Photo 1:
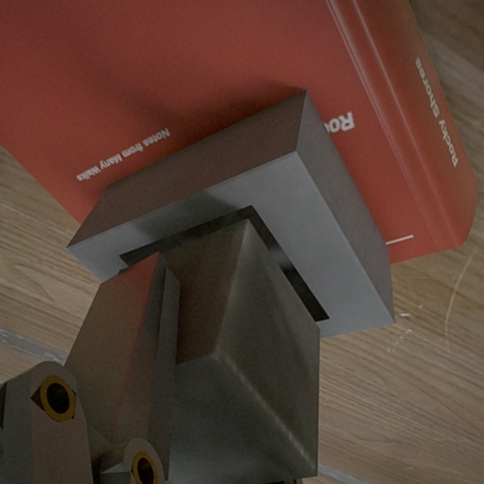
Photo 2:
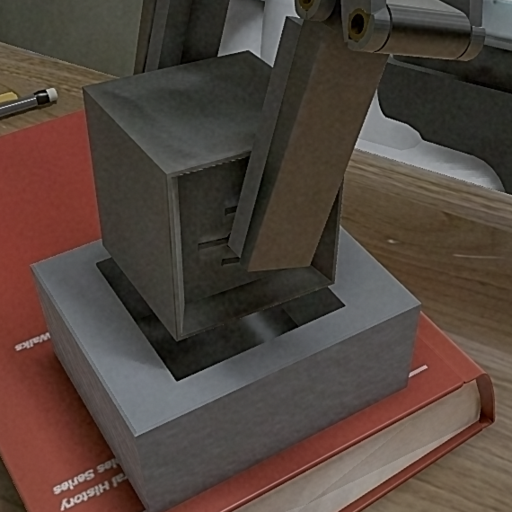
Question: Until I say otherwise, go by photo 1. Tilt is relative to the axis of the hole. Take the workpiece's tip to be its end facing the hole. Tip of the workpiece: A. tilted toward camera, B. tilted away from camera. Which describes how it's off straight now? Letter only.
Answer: B

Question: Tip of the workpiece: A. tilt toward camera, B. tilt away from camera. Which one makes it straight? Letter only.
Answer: A

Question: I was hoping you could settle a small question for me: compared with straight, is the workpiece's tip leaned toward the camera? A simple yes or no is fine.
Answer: No

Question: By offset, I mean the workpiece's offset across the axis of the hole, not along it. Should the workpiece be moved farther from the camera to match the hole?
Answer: Yes

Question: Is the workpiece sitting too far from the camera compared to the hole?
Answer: No
